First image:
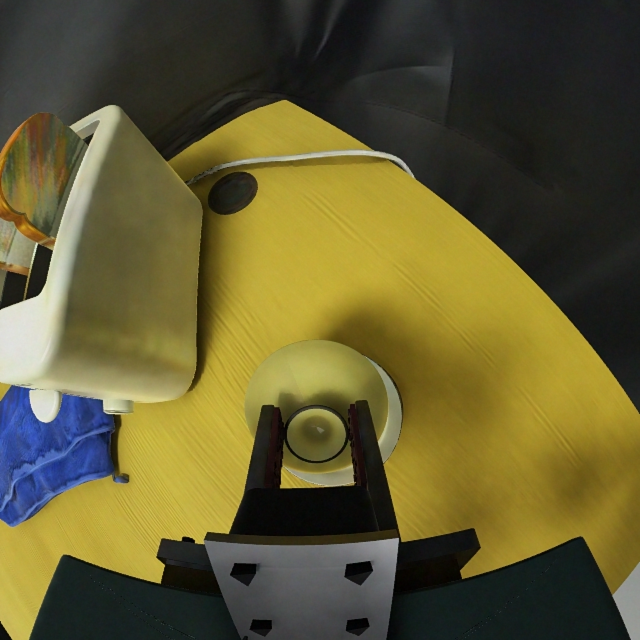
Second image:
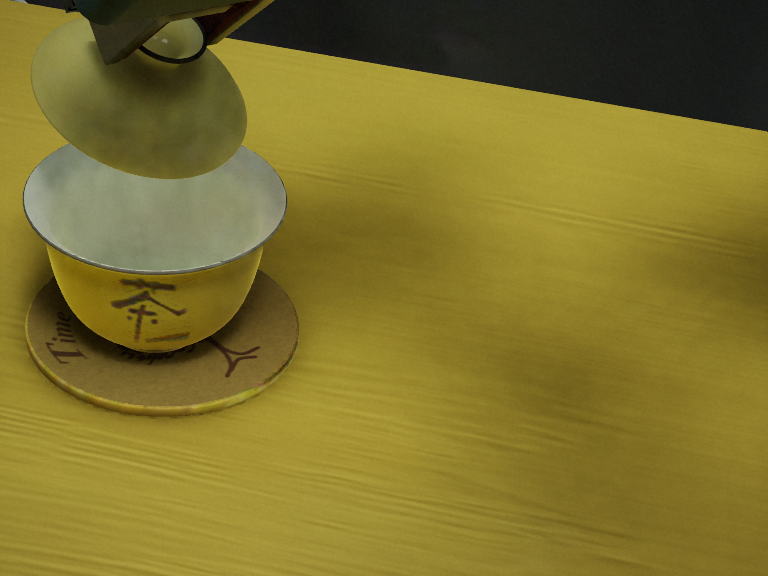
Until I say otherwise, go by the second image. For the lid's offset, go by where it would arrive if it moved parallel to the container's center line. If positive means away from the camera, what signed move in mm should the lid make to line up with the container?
-3 mm

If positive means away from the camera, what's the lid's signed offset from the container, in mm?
+3 mm

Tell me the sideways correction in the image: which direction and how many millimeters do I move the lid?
Right, 6 mm

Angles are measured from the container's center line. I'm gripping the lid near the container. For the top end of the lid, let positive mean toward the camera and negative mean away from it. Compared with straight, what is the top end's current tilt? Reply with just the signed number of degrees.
12

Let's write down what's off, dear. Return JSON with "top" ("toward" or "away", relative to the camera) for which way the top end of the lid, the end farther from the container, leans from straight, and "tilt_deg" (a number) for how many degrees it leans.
{"top": "toward", "tilt_deg": 12}

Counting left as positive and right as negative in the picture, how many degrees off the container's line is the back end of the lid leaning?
-16°

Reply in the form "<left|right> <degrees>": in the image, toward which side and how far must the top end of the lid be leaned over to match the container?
left 16
